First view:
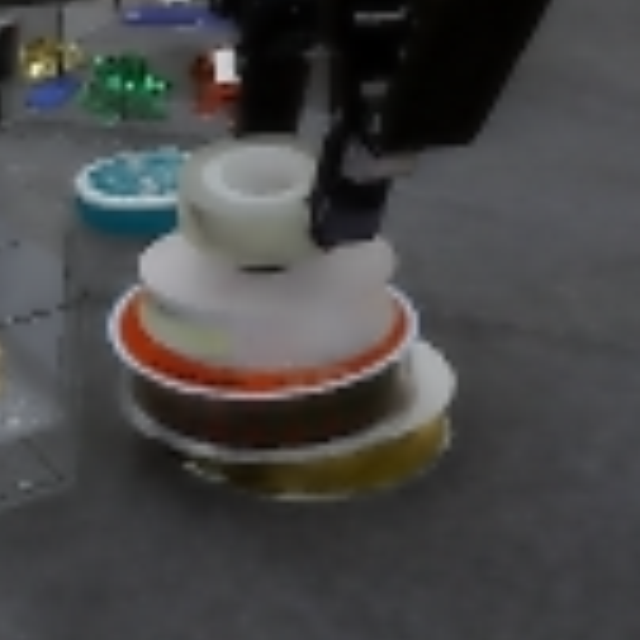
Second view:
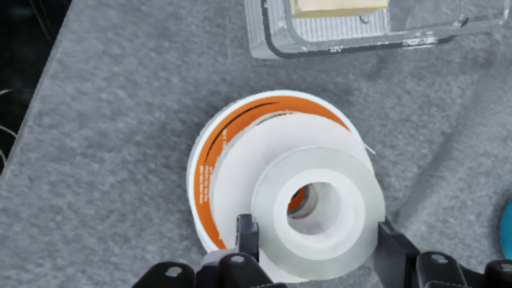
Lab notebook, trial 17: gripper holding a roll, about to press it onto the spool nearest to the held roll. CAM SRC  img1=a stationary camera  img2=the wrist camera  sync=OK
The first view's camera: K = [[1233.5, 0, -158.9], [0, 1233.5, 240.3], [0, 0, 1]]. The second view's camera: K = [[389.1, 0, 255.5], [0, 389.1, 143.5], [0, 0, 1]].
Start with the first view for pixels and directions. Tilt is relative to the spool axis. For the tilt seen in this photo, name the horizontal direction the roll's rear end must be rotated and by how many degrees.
Left, 2°

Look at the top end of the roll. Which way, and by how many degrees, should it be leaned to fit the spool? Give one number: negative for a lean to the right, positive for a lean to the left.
+2°

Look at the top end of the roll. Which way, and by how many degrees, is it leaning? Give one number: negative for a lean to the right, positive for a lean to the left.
-2°

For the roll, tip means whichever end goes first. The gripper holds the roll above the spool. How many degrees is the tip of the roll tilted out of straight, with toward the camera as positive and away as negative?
-12°

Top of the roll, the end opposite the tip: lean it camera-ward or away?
Away
